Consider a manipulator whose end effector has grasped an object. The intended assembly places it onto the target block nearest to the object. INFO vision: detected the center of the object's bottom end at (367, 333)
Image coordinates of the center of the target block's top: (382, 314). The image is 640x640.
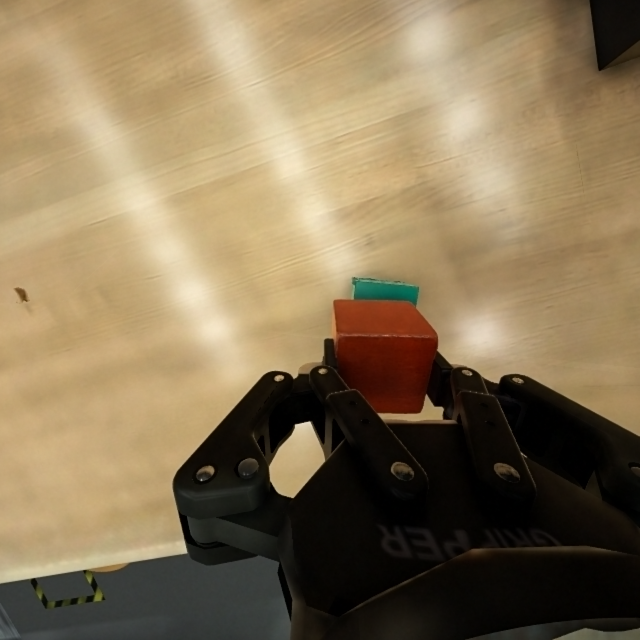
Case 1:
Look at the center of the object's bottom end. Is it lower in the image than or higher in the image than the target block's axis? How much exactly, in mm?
12 mm lower
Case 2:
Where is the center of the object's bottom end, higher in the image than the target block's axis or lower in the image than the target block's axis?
lower
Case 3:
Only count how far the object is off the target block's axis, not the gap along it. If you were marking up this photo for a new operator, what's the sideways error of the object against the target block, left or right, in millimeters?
Left, 10 mm
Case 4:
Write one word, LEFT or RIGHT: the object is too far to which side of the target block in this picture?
LEFT
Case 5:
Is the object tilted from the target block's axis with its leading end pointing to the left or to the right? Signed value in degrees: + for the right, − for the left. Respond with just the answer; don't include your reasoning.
-4
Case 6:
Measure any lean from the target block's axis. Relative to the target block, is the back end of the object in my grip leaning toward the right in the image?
Yes
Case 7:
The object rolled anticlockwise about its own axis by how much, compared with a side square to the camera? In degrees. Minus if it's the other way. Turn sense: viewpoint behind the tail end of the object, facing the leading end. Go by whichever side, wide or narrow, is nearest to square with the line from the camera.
-22
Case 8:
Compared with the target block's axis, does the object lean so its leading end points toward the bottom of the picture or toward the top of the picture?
up
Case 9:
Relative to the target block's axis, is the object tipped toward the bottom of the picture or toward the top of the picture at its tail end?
down
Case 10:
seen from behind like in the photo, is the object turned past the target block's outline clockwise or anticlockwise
anticlockwise
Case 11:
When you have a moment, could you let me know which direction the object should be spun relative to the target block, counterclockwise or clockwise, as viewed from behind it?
Clockwise
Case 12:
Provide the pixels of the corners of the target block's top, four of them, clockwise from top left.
(353, 280), (420, 286), (409, 348), (346, 341)
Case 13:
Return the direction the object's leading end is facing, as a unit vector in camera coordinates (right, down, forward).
[0.00, -0.42, 0.91]
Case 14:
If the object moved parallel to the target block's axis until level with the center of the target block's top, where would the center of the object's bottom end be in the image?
(366, 330)
